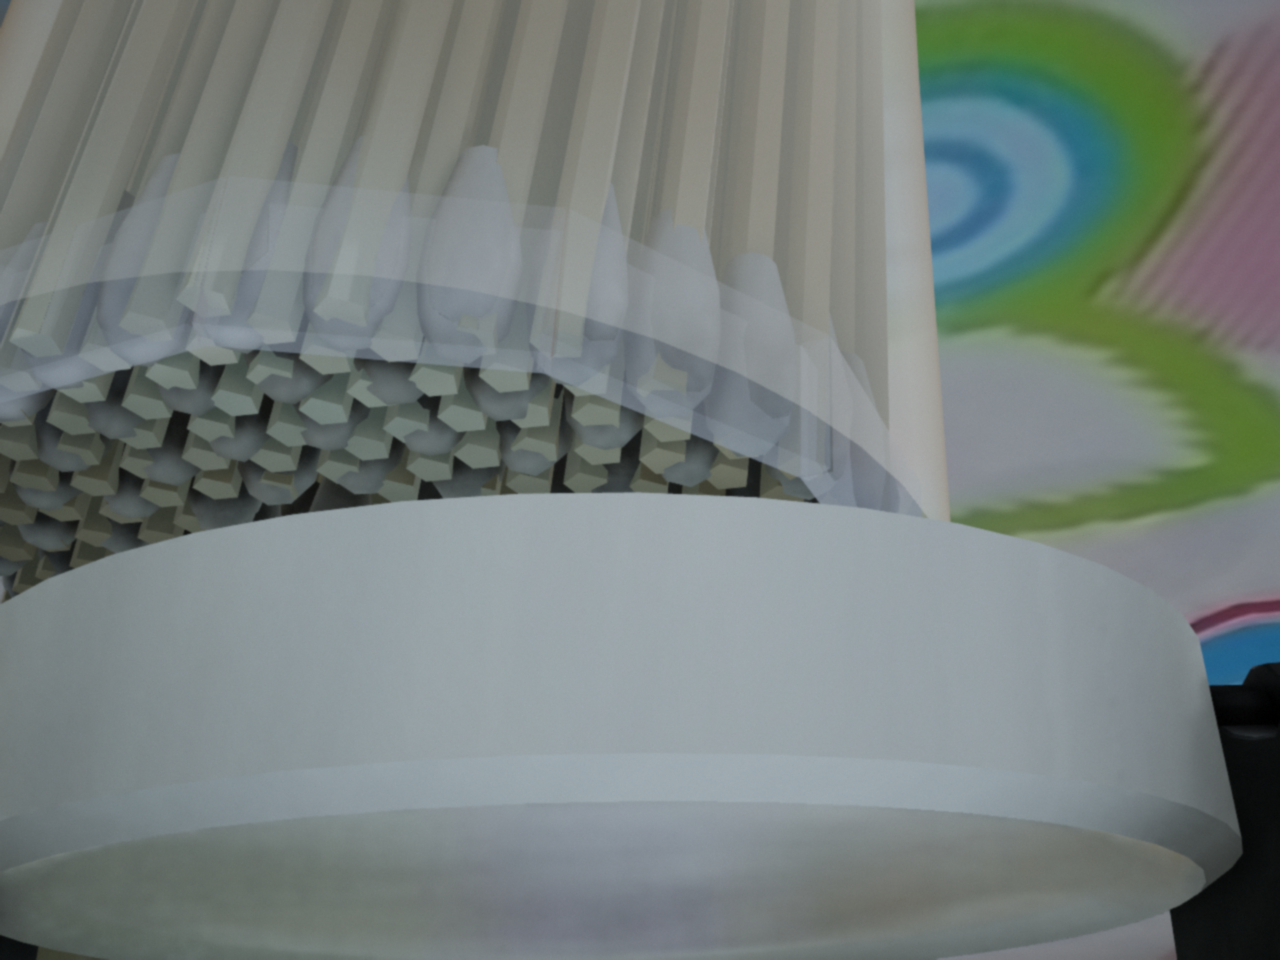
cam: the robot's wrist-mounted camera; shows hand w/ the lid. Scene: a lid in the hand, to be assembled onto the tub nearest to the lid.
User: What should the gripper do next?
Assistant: Swing the lid's tail end 6° to the left and 5° toward the viewer, pivoting on its leading end. Move the lid 9.0 mm to the left and 3.4 mm away from the viewer. Then slide it straight on.
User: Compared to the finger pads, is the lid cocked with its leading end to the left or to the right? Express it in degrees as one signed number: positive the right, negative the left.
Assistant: 1
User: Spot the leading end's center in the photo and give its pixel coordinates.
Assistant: (591, 723)
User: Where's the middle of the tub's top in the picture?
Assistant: (417, 618)
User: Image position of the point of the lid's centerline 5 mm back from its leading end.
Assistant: (592, 830)
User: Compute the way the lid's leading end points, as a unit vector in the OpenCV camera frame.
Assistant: [-0.03, -0.91, 0.41]
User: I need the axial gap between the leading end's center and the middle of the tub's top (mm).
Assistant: 6.0 mm
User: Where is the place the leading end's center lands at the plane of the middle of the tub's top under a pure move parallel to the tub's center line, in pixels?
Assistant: (599, 608)
